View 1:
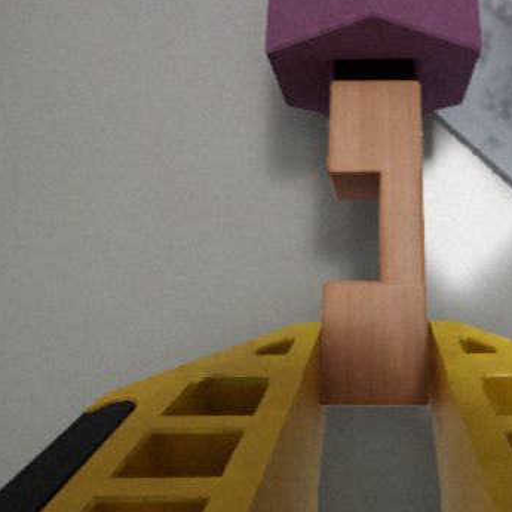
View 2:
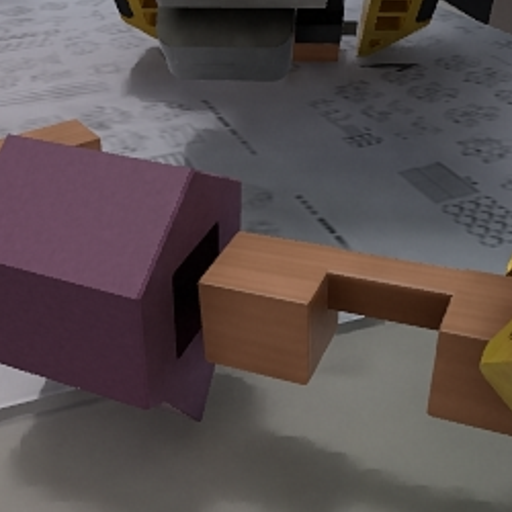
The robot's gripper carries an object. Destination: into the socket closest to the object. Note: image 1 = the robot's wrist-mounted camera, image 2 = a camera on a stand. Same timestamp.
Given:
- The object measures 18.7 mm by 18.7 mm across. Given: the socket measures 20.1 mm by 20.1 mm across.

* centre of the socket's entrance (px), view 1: (374, 81)
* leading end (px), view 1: (376, 100)
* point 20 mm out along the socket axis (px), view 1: (374, 165)
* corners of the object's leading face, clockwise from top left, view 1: (330, 78), (420, 78), (415, 119), (337, 120)
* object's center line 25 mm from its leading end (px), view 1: (375, 208)
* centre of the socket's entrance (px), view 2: (197, 290)
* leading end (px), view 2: (220, 295)
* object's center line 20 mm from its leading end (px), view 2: (321, 316)
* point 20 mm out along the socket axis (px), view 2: (296, 315)
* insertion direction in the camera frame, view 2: [-0.90, -0.26, 0.34]
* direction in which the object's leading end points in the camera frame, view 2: [-0.89, -0.22, 0.39]
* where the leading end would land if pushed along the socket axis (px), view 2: (198, 290)
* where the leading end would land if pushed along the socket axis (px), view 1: (375, 82)
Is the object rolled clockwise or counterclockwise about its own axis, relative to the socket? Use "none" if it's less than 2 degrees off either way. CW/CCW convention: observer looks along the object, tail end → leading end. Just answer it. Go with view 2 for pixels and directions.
none
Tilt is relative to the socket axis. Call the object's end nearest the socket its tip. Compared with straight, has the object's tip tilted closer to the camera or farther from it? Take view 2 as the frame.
Farther from the camera.
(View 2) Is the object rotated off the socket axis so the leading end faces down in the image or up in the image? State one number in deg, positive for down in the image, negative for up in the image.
+2.3
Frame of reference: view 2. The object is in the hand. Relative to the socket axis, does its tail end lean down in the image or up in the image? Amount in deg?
up, 2.3 degrees
